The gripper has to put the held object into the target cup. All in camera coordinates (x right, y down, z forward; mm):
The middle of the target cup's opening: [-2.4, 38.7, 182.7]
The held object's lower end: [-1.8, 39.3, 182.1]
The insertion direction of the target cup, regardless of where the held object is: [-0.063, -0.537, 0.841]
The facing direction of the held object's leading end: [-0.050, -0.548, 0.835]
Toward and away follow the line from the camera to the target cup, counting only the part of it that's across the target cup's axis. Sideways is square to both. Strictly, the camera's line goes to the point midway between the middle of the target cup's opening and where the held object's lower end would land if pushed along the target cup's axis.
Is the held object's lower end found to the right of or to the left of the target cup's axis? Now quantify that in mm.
0.6 mm right
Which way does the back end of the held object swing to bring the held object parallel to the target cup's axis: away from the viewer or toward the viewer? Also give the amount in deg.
0.7 degrees toward
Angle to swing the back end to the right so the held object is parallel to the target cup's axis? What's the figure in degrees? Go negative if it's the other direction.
0.7
